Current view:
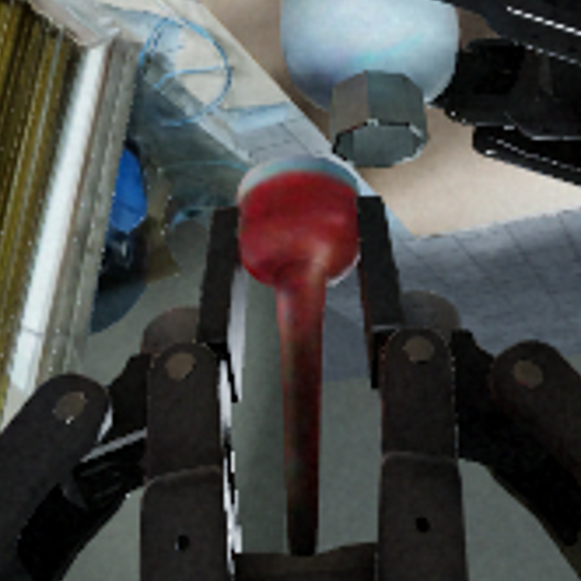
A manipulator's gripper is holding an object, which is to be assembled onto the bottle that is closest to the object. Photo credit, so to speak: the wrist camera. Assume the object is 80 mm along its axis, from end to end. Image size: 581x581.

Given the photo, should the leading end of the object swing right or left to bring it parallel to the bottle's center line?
right
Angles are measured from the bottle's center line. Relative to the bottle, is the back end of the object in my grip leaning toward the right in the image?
Yes
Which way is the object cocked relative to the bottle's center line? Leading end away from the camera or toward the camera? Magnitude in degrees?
away, 14°
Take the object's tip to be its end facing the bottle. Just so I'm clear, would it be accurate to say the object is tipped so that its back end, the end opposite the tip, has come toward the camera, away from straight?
Yes
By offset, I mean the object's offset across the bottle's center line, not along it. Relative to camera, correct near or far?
Near
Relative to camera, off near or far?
Far
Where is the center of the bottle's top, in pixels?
(379, 146)
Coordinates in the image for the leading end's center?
(299, 194)
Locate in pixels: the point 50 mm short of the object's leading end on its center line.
(303, 395)
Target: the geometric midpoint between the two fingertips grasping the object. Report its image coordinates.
(299, 228)
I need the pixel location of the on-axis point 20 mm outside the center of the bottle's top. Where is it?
(385, 218)
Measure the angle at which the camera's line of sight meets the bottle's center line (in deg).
61°
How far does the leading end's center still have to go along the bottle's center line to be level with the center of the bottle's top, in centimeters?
1.08 cm
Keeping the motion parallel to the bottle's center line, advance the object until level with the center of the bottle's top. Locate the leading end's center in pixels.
(298, 157)
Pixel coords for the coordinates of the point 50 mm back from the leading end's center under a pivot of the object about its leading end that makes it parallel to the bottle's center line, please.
(300, 414)
